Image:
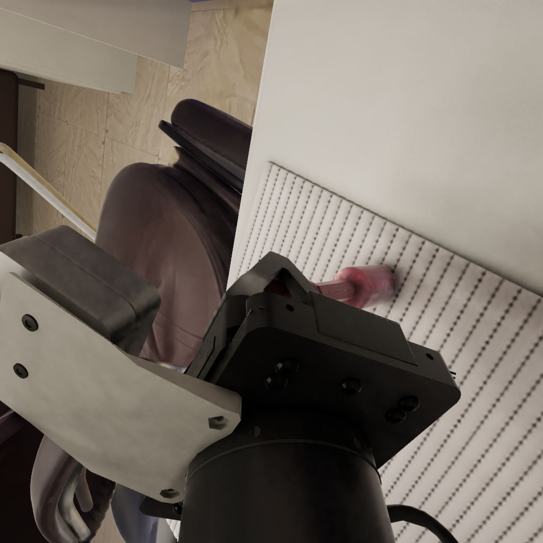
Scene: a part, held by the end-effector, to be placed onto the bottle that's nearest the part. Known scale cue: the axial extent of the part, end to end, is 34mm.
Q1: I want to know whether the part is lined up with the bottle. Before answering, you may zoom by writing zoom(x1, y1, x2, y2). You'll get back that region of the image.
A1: zoom(250, 250, 360, 360)
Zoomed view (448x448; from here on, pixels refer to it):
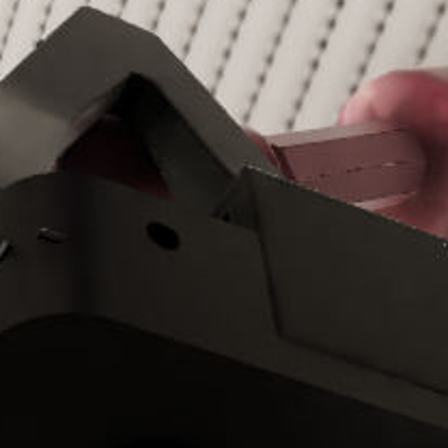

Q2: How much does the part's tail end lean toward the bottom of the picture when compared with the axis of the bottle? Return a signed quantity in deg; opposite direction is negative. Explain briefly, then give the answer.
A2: Leading end at [243, 187]
20 mm back along its center line: [117, 174]
If it were straight, that would be at [137, 206]
The difference has a component of 35.3 px toward the top of the picture
At about 8.24 px/mm, that's 35.3 / 8.24 = 4.3 mm
Its tail end leans asin(4.3 / 20) = 12° that way, so its leading end points toward the bottom of the picture
Answer: -12

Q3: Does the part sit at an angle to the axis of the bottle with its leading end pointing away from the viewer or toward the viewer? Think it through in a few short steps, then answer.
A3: Leading end at [243, 187]
20 mm back along its center line: [117, 174]
If it were straight, that would be at [137, 206]
The difference has a component of 19.3 px away from the viewer
At about 5.89 px/mm, that's 19.3 / 5.89 = 3.3 mm
Its tail end leans asin(3.3 / 20) = 9° that way, so its leading end points toward the viewer
Answer: toward

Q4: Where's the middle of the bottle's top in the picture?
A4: [259, 184]

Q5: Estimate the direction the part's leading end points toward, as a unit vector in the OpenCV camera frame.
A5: [0.83, 0.12, 0.55]

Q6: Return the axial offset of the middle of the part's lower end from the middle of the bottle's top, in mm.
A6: 3.4 mm

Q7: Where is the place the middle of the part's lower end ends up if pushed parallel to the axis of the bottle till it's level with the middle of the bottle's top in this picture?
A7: [260, 184]
